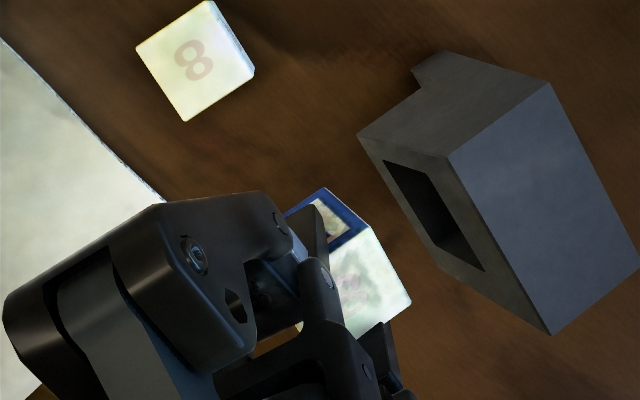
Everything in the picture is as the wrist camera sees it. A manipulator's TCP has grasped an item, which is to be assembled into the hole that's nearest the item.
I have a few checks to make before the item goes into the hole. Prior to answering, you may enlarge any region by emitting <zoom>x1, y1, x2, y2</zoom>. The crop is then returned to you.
<zoom>330, 90, 600, 360</zoom>
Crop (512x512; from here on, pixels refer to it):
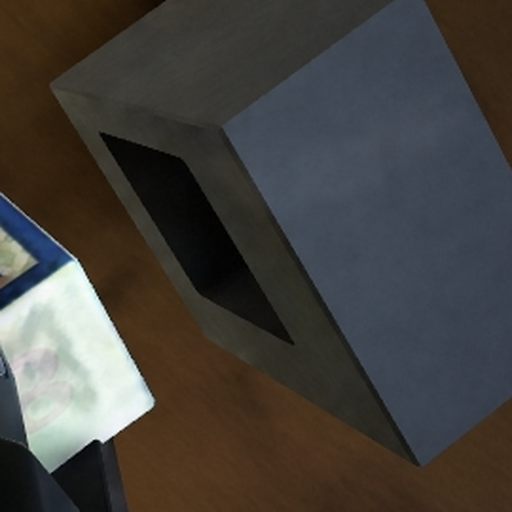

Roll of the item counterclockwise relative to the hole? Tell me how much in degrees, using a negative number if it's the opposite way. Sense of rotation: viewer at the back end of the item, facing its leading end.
-14

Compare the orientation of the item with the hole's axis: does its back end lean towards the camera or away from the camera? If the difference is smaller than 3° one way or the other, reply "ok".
ok

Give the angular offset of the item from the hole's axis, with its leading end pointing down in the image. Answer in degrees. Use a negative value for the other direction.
1

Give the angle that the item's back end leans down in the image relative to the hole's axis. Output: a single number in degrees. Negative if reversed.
-1

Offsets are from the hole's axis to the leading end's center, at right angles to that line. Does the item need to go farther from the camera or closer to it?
Farther from the camera, by 10 mm.

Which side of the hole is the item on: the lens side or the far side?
the lens side

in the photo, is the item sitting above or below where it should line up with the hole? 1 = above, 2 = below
1

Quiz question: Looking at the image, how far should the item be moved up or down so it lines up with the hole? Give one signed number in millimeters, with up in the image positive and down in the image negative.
-4 mm

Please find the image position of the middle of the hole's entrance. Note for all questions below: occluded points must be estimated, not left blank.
(191, 233)

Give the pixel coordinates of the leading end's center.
(71, 289)

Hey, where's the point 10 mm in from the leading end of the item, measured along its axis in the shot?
(17, 328)

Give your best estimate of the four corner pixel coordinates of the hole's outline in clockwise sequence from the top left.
(96, 130), (183, 158), (297, 348), (198, 294)

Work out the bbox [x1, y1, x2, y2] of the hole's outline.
[96, 130, 297, 348]

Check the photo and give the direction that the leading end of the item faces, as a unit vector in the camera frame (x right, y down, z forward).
[0.81, -0.57, 0.13]

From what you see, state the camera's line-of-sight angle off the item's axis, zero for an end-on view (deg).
81°

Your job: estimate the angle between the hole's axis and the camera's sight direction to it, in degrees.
76°

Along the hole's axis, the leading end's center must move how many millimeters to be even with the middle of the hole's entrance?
22 mm

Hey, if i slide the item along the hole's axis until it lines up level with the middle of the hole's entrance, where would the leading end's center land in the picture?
(188, 203)
